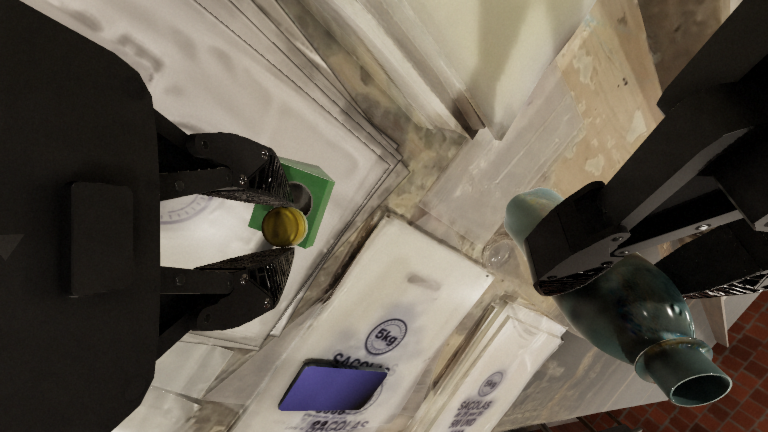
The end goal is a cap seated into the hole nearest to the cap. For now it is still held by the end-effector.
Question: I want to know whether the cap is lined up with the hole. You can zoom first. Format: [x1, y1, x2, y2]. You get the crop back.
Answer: [210, 140, 370, 300]
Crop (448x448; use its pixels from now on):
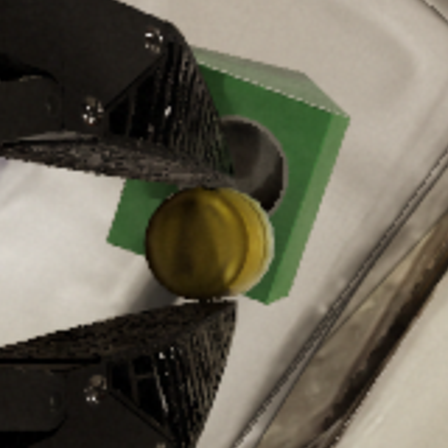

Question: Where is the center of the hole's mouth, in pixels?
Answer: [232, 173]

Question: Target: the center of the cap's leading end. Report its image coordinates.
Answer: [221, 243]

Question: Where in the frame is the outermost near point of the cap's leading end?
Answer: [274, 237]

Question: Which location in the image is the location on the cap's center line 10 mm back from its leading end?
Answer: [202, 243]

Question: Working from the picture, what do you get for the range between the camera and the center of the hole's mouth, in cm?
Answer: 22.6 cm

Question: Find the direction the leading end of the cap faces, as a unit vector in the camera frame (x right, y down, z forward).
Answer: [0.12, 0.03, 0.99]

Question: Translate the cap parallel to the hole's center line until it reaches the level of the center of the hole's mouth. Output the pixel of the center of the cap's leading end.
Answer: [243, 238]
